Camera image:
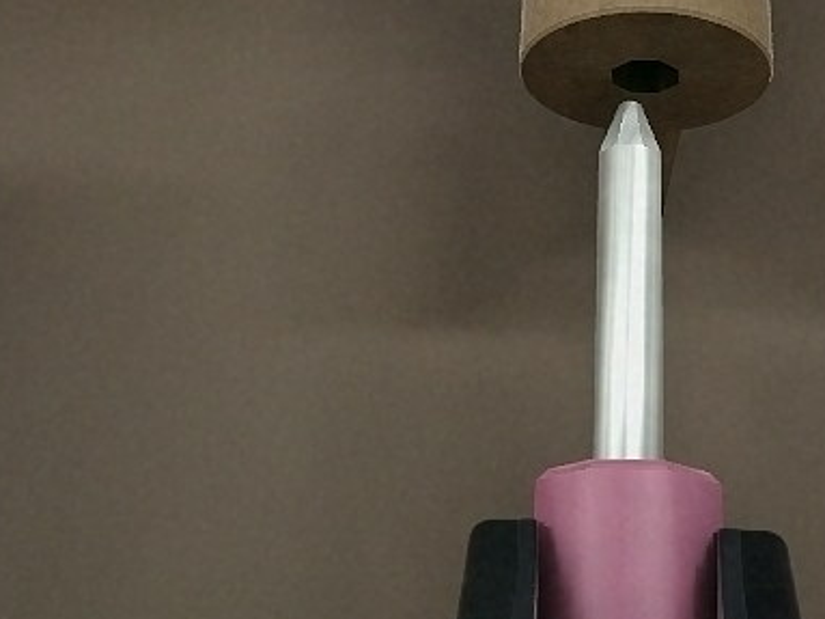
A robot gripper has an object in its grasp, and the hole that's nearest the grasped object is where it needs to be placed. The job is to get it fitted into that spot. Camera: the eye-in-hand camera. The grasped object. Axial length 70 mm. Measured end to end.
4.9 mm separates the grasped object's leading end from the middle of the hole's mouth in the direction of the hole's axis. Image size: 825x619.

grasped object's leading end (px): [630, 104]
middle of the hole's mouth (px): [645, 76]
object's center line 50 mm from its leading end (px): [627, 562]
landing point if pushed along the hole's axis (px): [630, 67]

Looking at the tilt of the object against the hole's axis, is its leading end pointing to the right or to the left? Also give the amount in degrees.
0°

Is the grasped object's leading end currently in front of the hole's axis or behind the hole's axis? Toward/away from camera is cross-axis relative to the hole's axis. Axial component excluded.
in front

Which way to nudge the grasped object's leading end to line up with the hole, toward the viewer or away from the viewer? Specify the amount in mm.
away, 2.2 mm

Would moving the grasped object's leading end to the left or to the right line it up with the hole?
right

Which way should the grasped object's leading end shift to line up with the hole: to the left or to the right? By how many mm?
right, 1.8 mm
